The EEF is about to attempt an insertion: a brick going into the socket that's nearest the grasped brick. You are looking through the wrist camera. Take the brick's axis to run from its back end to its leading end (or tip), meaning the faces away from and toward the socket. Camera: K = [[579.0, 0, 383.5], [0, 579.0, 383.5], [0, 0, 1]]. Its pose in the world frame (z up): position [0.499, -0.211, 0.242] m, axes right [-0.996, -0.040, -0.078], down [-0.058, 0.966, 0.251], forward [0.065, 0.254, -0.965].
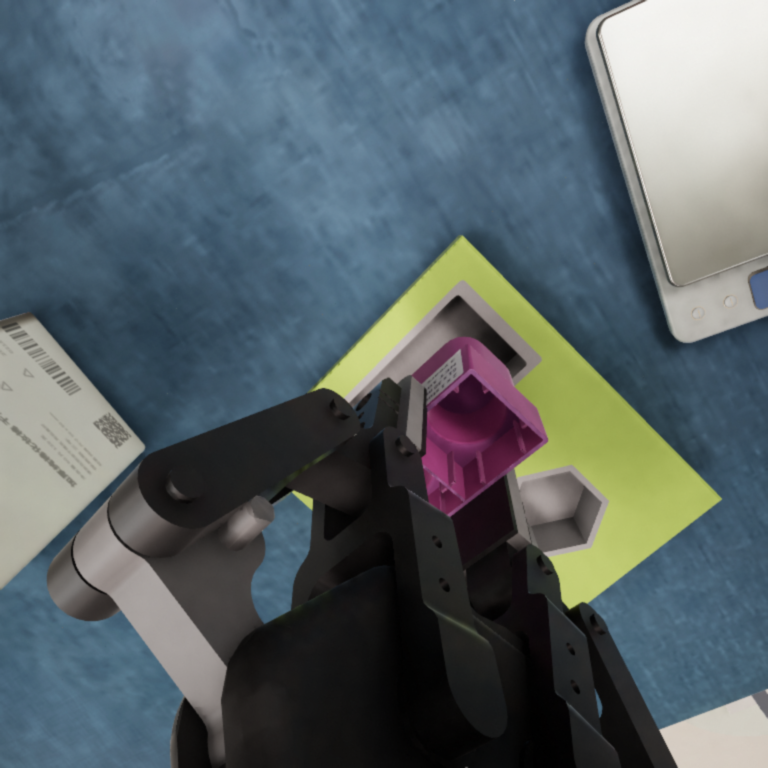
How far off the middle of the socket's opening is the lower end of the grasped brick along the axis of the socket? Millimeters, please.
22 mm
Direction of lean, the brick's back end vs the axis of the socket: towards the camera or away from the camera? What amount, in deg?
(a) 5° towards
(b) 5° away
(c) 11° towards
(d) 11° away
d
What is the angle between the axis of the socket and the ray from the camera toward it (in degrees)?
15°
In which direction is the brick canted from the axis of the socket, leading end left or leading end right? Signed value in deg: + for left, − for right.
0
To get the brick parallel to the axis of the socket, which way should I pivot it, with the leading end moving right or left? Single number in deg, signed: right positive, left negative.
0
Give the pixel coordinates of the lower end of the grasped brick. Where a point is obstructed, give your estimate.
[429, 410]
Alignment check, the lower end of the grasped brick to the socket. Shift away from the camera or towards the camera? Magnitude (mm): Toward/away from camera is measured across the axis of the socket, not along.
0 mm
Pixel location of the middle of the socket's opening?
[428, 391]
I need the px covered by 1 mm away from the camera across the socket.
2.5
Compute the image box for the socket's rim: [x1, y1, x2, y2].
[333, 293, 528, 481]
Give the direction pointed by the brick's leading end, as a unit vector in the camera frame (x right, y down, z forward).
[0.07, -0.43, 0.90]
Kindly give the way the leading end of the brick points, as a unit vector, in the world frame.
[0.02, -0.19, -0.98]
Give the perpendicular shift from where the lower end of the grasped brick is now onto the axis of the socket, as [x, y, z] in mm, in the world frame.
[0.5, -0.4, 0.0]
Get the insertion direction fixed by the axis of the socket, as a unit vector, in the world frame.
[0.00, 0.00, -1.00]
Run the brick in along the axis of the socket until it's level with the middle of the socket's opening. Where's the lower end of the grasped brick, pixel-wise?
[429, 392]
